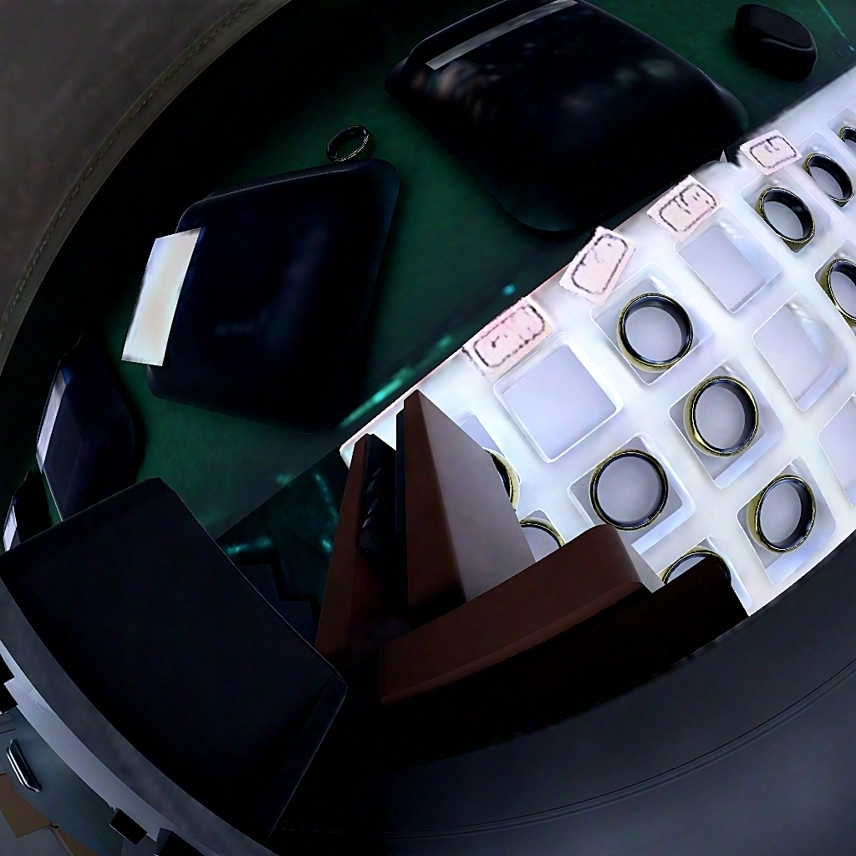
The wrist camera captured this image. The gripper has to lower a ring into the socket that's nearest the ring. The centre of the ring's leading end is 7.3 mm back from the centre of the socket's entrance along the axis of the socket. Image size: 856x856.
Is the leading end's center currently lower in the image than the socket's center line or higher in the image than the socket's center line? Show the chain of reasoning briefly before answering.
Leading end at (478, 490), socket at (457, 470)
Gap along the axis ≈ 7.3 mm
Pushed straight in, it lands at (484, 489)
Its miss has a component of 18.0 px down in the image
Scale that way ≈ 3.49 px/mm
Offset = 18.0 / 3.49 = 5.2 mm
Final answer: Lower
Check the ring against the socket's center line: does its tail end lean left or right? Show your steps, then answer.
Leading end at (478, 490)
10 mm back along its center line: (463, 493)
If it were straight, that would be at (468, 493)
The difference has a component of 5.0 px left
At about 3.95 px/mm, that's 5.0 / 3.95 = 1.3 mm
Its tail end leans asin(1.3 / 10) = 7° that way, so its leading end points right
Final answer: Left
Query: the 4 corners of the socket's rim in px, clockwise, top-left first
(397, 459), (468, 405), (523, 482), (447, 535)
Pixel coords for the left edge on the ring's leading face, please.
(438, 489)
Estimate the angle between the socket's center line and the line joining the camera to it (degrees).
16 deg
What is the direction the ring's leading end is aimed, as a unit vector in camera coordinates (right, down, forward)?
[0.46, 0.07, 0.89]
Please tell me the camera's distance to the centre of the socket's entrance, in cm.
12.2 cm
